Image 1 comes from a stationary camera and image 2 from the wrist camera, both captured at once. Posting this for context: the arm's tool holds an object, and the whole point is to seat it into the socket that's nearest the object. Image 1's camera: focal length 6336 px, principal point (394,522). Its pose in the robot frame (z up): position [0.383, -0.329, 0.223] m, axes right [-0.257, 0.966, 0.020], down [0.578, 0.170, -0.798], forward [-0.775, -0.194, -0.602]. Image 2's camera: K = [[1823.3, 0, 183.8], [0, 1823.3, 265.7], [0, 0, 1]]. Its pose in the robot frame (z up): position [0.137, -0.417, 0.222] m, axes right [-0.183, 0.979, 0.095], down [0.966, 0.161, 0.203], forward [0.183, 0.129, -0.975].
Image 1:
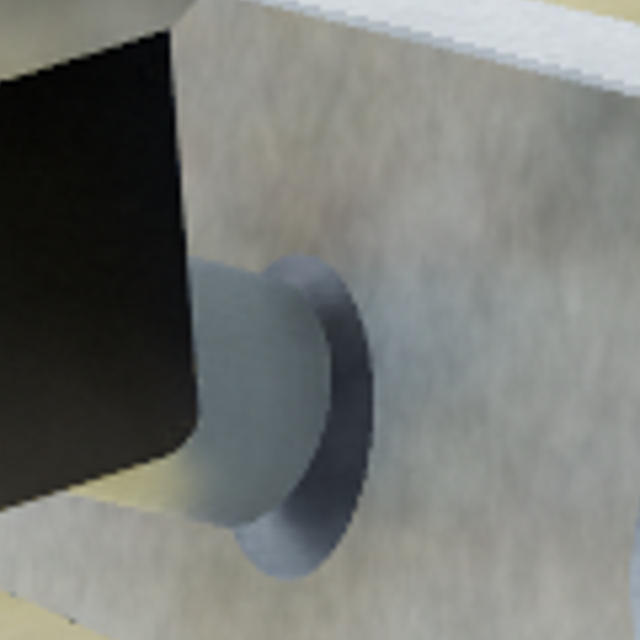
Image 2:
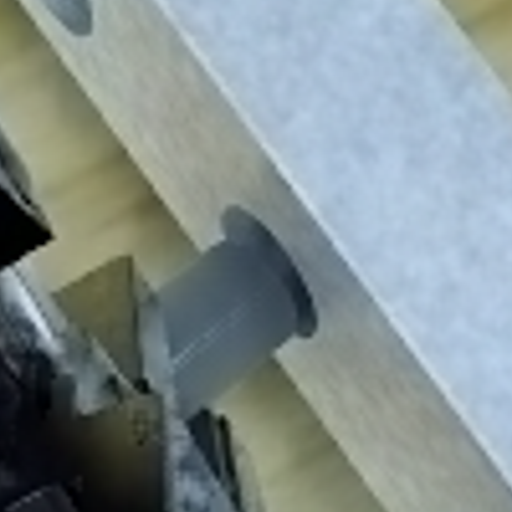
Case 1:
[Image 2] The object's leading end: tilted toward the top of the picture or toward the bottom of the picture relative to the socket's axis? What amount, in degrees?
5 degrees up

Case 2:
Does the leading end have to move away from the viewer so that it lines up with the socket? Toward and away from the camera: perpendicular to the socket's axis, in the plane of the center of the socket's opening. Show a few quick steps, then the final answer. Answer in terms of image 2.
Image 2: leading end at (255,288), socket at (268,272)
Image 1: leading end at (258,404), socket at (291,416)
Let g be the gap along the axis, d the offset away from image 2's camera, and s the offset downward in image 2
s ≈ 0.6 mm
In image 2 it looks 1.8 mm out along the axis: 0.94 g + 0.33 d = 1.8
In image 1 it looks -0.4 mm across the axis (down is positive): 0.96 d + 0.28 s = -0.4
Solving: g = 2.1 mm, d = -0.6 mm
Final answer: Yes

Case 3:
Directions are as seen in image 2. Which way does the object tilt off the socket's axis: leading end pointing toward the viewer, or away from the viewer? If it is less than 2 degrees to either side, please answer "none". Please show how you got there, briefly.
If it were straight, the object would be seen about 71° from end-on
It's seen about 61° from end-on
Its rear end leans 71 - 61 = 10° toward the viewer, so its leading end points away from the viewer
Final answer: Away
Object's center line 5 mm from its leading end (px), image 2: (217,319)
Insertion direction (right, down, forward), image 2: [0.80, -0.52, 0.29]
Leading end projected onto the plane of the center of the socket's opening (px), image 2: (273,276)
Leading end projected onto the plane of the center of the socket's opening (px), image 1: (300,406)
